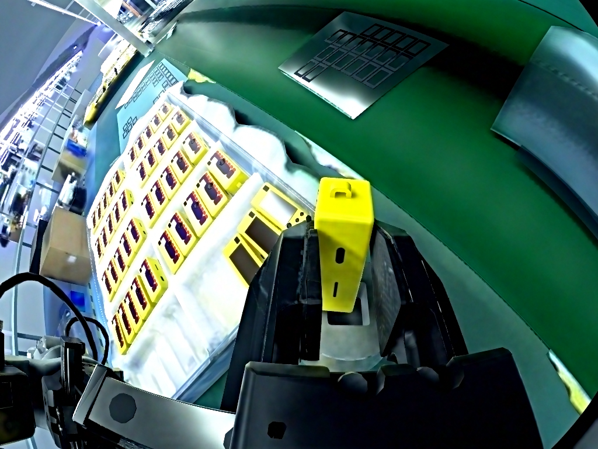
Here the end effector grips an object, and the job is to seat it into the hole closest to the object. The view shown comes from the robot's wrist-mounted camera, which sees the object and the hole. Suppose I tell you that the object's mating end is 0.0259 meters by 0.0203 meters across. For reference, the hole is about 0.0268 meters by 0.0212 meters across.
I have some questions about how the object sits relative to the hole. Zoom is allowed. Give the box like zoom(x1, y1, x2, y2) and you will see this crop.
zoom(200, 130, 450, 380)
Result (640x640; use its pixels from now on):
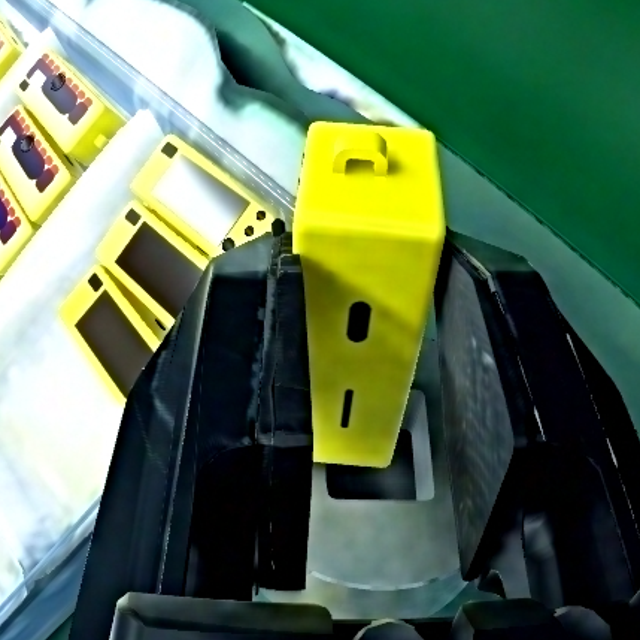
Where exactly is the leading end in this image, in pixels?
(343, 414)
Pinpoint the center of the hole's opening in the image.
(378, 441)
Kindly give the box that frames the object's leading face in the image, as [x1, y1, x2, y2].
[286, 362, 392, 471]
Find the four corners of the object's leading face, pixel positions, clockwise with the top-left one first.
(301, 362), (392, 370), (389, 471), (286, 462)
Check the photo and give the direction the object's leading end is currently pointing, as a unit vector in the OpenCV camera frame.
[0.03, 0.75, 0.66]
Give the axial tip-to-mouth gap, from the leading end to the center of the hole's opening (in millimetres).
1.4 mm
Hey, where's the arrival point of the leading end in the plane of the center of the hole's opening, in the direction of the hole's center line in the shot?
(342, 417)
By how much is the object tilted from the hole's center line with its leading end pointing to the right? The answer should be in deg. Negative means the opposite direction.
1
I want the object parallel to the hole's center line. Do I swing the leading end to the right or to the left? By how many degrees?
left, 1°
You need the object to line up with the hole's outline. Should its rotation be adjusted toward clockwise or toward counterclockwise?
It should be adjusted toward counterclockwise.
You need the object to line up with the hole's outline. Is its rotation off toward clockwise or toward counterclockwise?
It's off toward clockwise.
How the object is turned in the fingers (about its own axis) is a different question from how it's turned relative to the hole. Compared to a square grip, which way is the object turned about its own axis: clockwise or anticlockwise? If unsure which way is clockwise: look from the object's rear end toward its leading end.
clockwise
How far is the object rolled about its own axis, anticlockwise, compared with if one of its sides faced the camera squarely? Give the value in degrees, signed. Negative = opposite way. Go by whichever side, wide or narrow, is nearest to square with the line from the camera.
2
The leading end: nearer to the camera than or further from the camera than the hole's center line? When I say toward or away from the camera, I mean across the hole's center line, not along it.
further
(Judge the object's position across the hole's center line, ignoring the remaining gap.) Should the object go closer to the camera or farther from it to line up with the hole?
Closer
